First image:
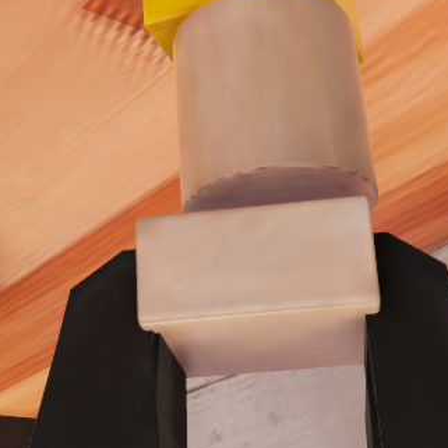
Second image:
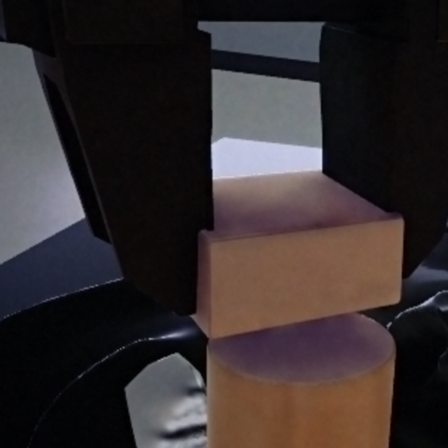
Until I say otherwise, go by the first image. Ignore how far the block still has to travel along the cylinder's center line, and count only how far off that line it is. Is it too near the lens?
Yes
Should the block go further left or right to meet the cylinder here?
right
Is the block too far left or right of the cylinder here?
left
